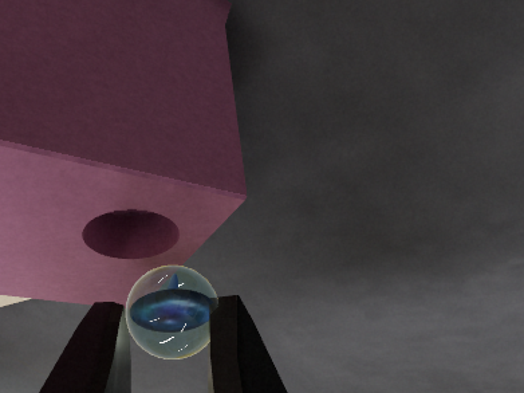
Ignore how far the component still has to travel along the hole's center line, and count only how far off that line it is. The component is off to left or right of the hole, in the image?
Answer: Right
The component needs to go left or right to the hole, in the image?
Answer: Left
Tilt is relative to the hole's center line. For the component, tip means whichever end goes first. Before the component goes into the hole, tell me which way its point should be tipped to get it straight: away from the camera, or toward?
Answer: Toward
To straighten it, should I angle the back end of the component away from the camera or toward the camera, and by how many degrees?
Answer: Away from the camera, 9 degrees
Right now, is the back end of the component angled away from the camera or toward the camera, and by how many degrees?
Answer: Toward the camera, 9 degrees
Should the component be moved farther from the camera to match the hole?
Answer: No
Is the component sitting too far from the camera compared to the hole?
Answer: Yes
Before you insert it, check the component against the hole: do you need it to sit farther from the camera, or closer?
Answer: Closer
